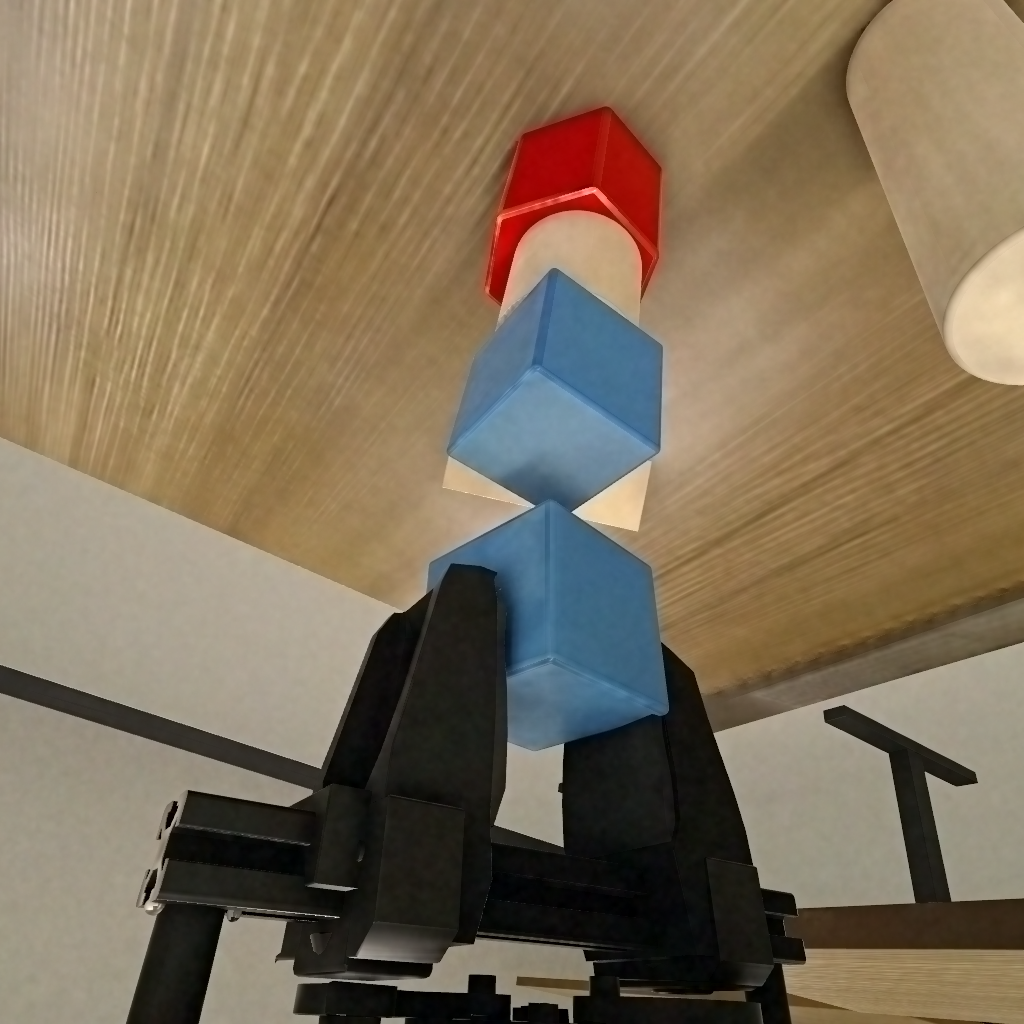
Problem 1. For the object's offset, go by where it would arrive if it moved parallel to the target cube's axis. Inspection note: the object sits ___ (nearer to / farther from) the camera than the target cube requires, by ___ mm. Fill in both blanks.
Farther from, 17.0 mm
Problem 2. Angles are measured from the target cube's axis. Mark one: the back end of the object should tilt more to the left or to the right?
left
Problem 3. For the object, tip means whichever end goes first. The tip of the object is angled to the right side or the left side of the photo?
It is angled to the left side.
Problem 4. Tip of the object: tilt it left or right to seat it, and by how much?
Right by 8°
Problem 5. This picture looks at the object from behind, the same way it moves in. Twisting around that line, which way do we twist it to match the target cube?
Counterclockwise.
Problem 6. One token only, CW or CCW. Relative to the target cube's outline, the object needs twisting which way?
CCW
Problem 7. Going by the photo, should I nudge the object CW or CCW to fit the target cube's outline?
Nudge it 11° CCW.
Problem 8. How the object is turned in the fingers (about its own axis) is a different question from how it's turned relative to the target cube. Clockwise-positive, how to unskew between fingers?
-11°
